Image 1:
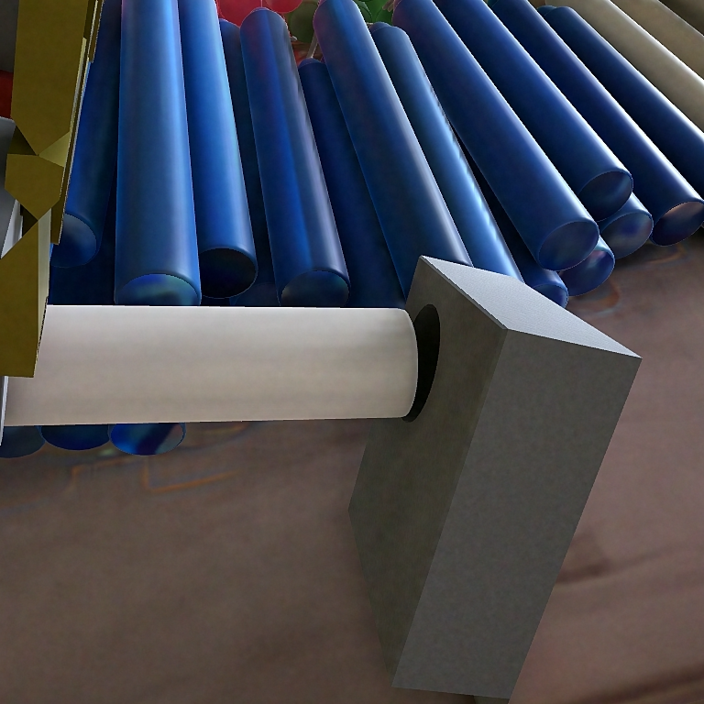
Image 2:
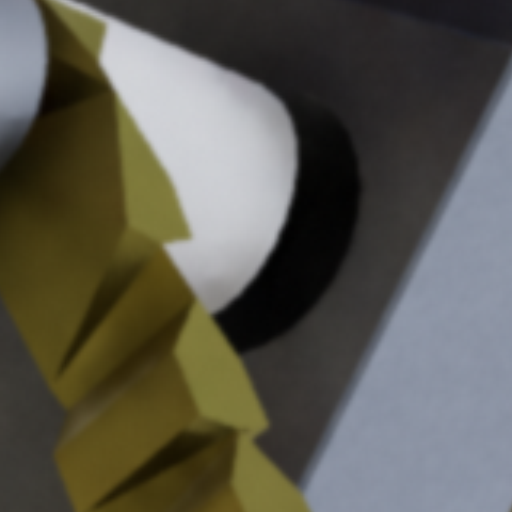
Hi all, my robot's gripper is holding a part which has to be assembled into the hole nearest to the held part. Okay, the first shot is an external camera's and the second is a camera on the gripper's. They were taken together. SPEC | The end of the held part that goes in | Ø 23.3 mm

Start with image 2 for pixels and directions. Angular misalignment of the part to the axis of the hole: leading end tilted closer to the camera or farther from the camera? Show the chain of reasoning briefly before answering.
Leading end at (214, 205)
10 mm back along its center line: (124, 167)
If it were straight, that would be at (139, 166)
The difference has a component of 14.2 px farther from the camera
At about 7.64 px/mm, that's 14.2 / 7.64 = 1.9 mm
Its rear end leans asin(1.9 / 10) = 11° that way, so its leading end points closer to the camera
So: closer
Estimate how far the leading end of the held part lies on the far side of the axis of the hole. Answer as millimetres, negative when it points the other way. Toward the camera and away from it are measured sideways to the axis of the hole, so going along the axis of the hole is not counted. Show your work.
Image 2: leading end at (214, 205), hole at (239, 219)
Image 1: leading end at (404, 362), hole at (417, 363)
Let g be the gap along the axis, d the offset away from image 2's camera, and s the offset downward in image 2
s ≈ -0.1 mm
In image 2 it looks 2.5 mm out along the axis: 0.71 g + 0.7 d = 2.5
In image 1 it looks 0.5 mm across the axis (down is positive): 0.95 d + 0.32 s = 0.5
Solving: g = 3.0 mm, d = 0.6 mm
So: +0.6
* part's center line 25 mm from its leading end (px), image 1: (288, 363)
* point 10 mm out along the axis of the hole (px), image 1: (373, 354)
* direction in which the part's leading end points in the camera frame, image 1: [0.98, 0.00, 0.20]
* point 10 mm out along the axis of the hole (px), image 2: (164, 181)
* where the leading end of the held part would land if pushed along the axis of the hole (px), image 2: (235, 216)
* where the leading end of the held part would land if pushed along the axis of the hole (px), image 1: (416, 365)
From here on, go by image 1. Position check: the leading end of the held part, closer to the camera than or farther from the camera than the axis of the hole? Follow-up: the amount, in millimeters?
0.3 mm farther
